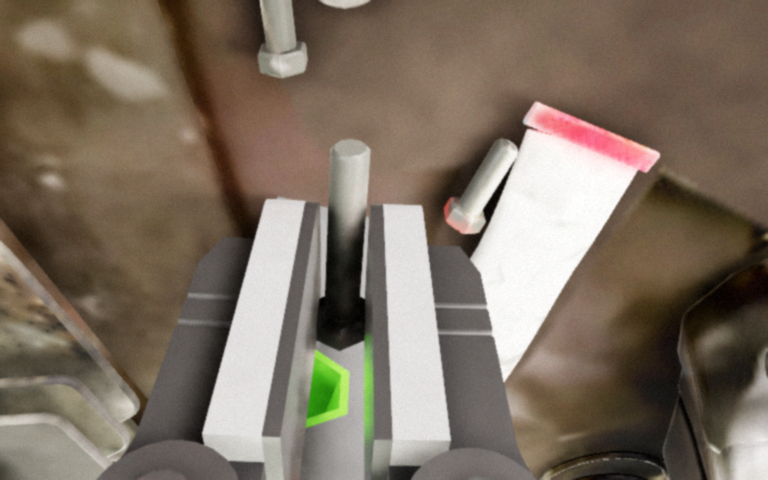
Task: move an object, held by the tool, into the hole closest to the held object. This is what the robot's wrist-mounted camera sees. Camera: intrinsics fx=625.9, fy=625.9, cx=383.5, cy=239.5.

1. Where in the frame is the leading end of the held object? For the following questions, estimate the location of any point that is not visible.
(340, 331)
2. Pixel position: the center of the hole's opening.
(305, 385)
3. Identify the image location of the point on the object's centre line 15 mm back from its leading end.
(343, 247)
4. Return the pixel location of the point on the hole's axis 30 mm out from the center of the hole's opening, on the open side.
(352, 253)
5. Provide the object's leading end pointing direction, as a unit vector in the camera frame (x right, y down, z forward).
[-0.07, 0.84, 0.55]
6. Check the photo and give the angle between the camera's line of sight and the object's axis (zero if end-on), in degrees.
48
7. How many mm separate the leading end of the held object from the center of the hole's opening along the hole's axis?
14.5 mm
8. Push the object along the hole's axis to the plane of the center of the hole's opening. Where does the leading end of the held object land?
(319, 387)
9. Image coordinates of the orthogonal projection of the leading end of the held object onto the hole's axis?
(325, 328)
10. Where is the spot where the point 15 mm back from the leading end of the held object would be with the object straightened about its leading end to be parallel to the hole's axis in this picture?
(368, 259)
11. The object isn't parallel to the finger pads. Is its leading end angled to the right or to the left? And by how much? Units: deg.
0°
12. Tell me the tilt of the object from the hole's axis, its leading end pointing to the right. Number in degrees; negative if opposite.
14
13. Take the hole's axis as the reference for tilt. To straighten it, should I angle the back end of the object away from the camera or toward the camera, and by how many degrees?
Toward the camera, 5 degrees
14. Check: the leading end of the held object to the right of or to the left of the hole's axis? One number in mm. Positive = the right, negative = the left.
2.2
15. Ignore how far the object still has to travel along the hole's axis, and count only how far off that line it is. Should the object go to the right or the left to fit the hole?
It should go to the left.
